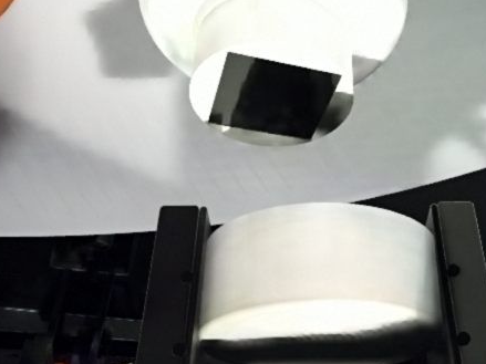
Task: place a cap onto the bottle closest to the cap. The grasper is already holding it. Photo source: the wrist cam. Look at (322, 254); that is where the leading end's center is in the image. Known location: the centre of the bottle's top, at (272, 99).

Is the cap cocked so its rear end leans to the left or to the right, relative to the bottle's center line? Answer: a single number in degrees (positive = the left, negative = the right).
1
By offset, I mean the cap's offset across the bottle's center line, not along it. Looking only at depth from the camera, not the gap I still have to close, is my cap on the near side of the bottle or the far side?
It's on the far side.
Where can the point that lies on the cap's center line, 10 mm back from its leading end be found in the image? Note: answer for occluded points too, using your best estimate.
(322, 311)
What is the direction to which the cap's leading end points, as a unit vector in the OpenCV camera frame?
[-0.04, -0.84, 0.53]
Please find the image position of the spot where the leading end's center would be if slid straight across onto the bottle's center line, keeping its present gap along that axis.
(267, 238)
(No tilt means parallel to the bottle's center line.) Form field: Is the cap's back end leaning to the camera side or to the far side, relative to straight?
The back end leans 4° to the far side.
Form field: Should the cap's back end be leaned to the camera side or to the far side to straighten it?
The back end should be leaned 4° to the camera side.
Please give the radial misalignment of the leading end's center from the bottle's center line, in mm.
10.9
